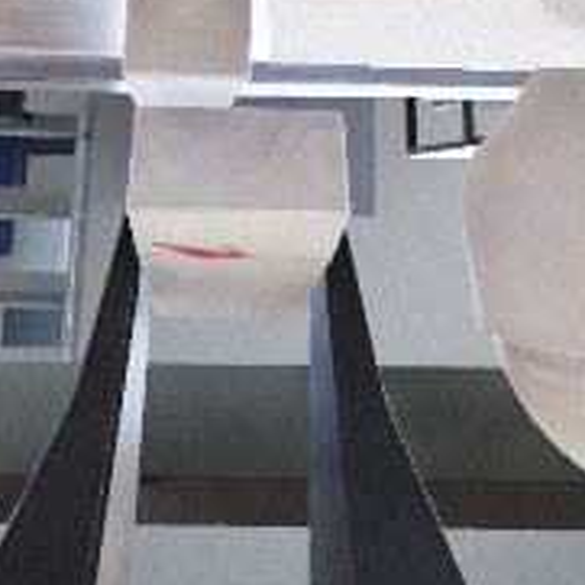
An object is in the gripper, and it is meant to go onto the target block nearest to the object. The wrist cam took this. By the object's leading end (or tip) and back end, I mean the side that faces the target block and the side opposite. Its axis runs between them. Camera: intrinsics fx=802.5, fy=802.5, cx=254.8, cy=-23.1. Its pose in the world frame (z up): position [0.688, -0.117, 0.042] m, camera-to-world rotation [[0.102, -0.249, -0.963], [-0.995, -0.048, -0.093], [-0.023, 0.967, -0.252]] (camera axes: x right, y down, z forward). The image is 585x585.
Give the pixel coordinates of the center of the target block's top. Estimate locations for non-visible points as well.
(182, 103)
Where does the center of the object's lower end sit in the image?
(233, 183)
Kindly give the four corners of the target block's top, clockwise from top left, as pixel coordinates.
(117, 75), (254, 80), (221, 120), (138, 118)
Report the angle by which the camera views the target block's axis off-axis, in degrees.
84
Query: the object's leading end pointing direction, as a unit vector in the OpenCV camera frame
[0.02, -0.82, 0.57]
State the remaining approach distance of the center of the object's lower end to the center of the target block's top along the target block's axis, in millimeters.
11 mm
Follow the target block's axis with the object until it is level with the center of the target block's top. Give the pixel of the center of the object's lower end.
(235, 114)
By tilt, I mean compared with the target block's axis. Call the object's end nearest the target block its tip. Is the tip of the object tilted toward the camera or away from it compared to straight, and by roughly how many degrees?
Away from the camera, 20°
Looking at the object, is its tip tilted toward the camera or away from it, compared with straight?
away
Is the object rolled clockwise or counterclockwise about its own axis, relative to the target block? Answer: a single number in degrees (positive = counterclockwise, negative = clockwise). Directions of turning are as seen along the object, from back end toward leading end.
+4
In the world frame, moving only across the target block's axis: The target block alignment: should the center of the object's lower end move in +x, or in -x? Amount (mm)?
Can't tell exactly from this view: probably between 3 mm +x and 24 mm +x. A closer look or another angle would help.
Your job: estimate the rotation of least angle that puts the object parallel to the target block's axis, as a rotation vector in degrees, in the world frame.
[2, -20, 0]
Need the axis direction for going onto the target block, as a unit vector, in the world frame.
[0.00, 0.00, -1.00]
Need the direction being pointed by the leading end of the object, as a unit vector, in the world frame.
[-0.34, -0.04, -0.94]
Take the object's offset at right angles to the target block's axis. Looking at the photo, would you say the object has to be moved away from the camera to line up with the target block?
No
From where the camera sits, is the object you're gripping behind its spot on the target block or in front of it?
Behind
